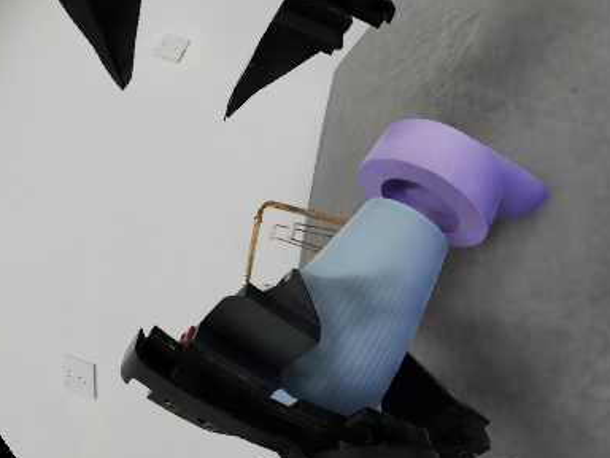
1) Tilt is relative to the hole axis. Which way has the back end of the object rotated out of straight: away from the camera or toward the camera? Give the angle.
Toward the camera, 2°

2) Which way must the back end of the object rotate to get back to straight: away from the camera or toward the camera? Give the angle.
Away from the camera, 2°

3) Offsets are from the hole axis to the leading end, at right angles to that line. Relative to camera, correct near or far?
Far

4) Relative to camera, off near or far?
Near

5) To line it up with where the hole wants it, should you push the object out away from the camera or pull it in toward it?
Push out
